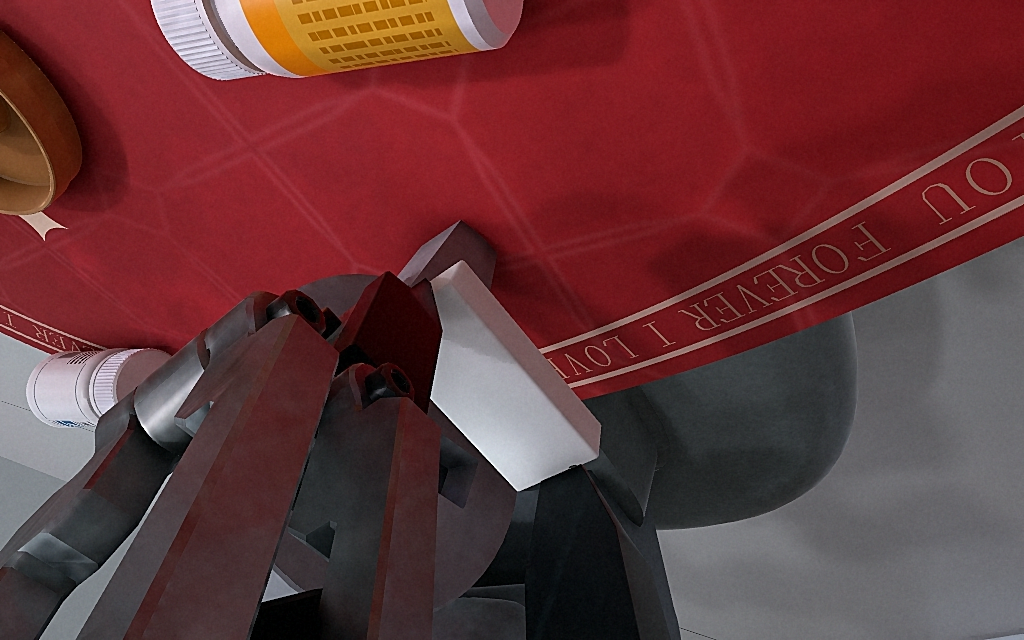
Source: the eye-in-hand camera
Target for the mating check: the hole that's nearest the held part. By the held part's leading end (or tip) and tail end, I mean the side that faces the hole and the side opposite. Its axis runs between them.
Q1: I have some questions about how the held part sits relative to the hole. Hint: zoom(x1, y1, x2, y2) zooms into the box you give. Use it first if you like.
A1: zoom(140, 220, 560, 640)
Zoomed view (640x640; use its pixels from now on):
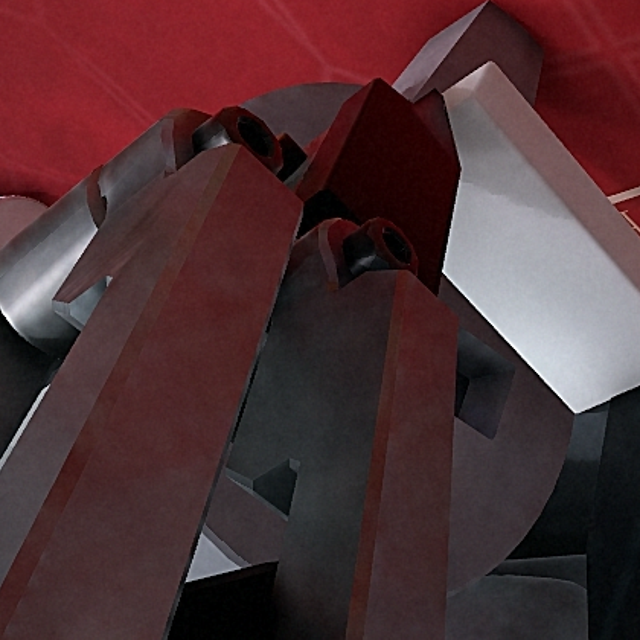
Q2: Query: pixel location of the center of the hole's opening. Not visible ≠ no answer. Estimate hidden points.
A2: (391, 324)
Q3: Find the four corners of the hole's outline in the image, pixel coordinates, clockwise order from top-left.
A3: (281, 197), (517, 366), (493, 441), (238, 273)
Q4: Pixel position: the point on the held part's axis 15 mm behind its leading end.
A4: (557, 236)
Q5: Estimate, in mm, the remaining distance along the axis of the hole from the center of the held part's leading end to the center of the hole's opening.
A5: 27.9 mm
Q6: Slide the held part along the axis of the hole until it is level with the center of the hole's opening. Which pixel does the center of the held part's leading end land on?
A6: (371, 320)
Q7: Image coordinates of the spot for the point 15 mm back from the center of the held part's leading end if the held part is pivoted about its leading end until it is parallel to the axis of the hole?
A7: (547, 252)
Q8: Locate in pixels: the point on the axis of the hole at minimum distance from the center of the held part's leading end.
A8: (499, 284)
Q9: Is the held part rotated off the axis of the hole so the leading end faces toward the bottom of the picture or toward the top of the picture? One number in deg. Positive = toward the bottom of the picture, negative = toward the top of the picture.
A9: +6
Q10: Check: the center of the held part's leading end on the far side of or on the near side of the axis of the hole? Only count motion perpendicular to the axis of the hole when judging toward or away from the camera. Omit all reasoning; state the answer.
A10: Near side
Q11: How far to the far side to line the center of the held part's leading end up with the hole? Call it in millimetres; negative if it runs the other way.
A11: +3.6
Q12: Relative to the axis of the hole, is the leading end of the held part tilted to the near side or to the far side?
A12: Near side
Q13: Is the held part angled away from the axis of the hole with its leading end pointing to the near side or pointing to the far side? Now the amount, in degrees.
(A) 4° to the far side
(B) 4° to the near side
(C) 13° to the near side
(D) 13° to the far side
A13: C
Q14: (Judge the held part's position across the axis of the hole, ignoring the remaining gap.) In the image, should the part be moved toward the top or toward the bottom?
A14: Bottom
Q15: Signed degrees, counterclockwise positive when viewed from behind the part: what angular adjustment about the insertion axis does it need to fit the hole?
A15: +11
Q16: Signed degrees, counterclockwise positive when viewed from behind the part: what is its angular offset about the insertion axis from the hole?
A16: -11
